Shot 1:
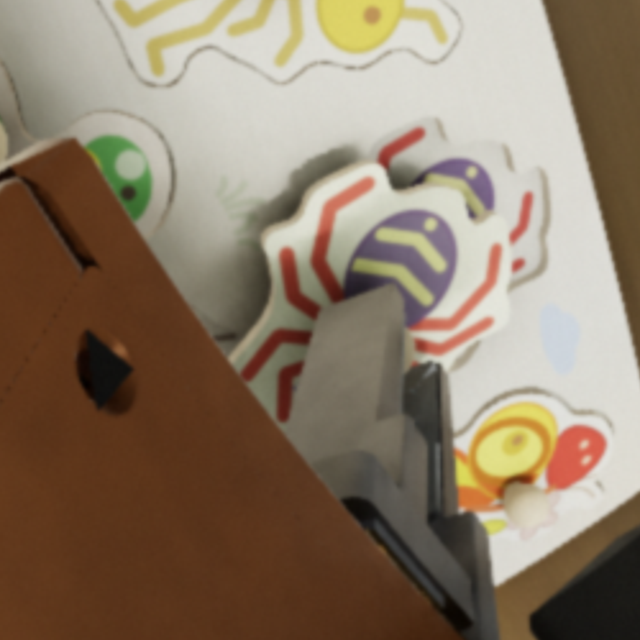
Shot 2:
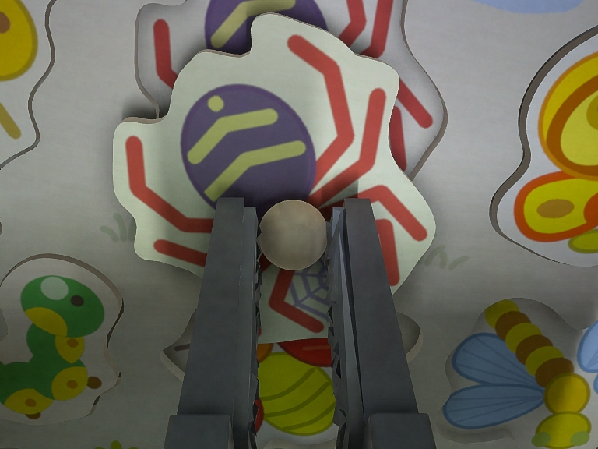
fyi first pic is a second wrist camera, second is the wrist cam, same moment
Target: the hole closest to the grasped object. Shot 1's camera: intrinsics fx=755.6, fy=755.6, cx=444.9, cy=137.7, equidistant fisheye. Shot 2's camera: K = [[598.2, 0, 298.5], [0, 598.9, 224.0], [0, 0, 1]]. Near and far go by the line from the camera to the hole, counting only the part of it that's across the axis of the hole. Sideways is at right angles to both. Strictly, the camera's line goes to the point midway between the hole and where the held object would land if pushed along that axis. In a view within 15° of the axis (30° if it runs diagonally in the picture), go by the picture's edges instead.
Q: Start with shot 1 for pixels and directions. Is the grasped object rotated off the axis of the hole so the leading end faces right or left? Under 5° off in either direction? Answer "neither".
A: neither

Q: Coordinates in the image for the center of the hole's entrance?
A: (433, 260)

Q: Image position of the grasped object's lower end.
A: (376, 310)

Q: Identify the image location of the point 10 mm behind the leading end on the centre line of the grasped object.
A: (394, 330)

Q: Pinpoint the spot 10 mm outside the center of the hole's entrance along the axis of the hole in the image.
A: (452, 276)

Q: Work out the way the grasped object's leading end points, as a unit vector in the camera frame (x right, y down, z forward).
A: [-0.43, -0.20, 0.88]

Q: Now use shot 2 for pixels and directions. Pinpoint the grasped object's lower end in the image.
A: (282, 193)

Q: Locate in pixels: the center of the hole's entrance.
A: (300, 89)

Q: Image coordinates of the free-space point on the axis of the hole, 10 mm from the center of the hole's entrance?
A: (302, 101)

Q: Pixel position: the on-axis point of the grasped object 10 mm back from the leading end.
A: (283, 213)

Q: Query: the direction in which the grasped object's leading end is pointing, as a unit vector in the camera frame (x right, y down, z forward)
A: [-0.04, -0.41, 0.91]

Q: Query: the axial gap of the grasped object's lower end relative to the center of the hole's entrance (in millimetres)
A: 10.4

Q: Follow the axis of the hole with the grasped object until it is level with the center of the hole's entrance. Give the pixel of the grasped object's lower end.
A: (281, 174)

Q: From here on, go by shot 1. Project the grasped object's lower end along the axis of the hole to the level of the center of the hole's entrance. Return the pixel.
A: (359, 291)

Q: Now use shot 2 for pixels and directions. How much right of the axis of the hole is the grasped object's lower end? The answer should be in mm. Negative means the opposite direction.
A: -5.7

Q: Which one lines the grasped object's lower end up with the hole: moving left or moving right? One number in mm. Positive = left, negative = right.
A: -5.7
